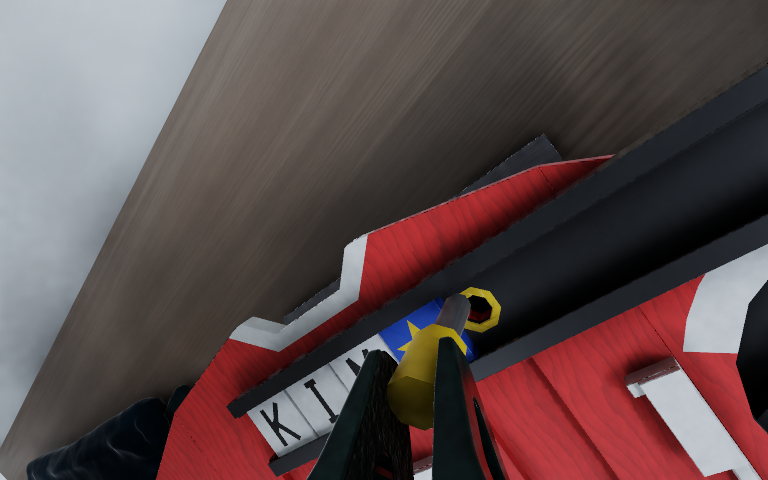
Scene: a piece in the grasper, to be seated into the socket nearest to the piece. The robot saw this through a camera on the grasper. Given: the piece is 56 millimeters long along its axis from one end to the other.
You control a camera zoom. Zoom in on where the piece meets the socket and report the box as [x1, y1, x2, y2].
[410, 230, 530, 350]
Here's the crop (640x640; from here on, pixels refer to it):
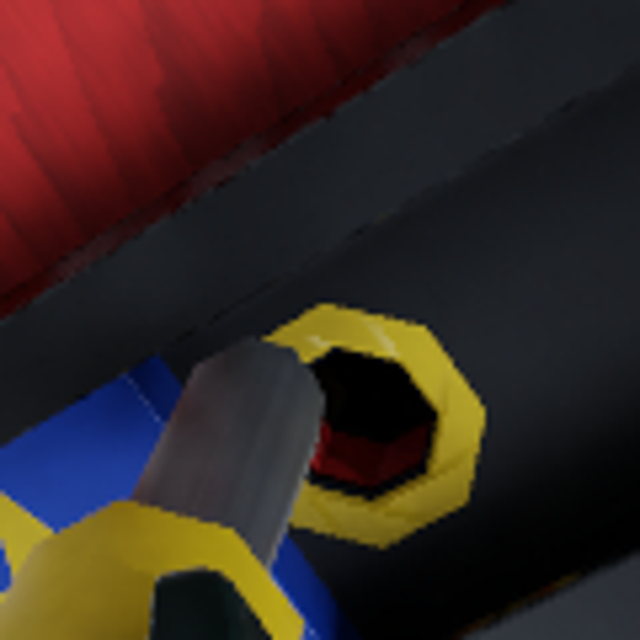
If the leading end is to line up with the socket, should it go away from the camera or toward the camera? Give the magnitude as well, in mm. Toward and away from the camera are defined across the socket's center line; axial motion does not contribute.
Away, 5.3 mm
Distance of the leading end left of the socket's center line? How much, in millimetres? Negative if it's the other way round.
6.8
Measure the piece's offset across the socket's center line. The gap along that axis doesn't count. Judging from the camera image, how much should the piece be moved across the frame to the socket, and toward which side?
6.8 mm toward the right
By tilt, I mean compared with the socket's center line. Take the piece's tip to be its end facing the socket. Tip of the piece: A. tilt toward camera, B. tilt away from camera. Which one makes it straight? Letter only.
B
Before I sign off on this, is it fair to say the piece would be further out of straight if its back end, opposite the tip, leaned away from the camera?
Yes
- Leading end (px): (264, 385)
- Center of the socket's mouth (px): (353, 426)
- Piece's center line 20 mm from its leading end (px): (199, 536)
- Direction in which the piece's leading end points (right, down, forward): [0.36, -0.34, 0.87]
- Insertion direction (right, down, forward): [0.34, -0.24, 0.91]
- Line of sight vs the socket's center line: 24.4°
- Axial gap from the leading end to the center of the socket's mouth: 11.2 mm
